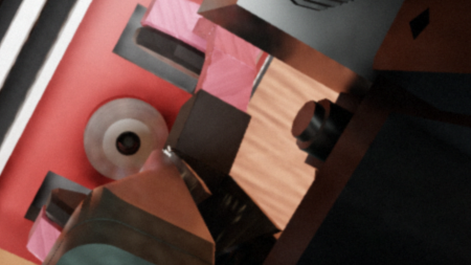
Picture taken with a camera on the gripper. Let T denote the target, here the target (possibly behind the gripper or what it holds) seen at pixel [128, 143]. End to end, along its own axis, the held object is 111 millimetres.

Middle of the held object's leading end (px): (137, 134)
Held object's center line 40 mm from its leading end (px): (149, 149)
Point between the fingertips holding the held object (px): (179, 184)
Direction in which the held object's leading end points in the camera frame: [-0.20, -0.10, 0.97]
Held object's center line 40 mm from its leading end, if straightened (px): (149, 157)
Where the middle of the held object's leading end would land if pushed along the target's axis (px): (135, 130)
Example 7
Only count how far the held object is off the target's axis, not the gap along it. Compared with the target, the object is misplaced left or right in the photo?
Right
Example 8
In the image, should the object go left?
Yes
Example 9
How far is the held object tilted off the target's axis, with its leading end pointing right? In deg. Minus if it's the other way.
0
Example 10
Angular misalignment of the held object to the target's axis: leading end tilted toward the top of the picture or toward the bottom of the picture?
Down
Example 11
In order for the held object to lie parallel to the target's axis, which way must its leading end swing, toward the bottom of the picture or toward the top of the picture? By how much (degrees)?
Up, 4 deg
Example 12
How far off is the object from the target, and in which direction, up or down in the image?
5.8 mm up
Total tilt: 4 deg
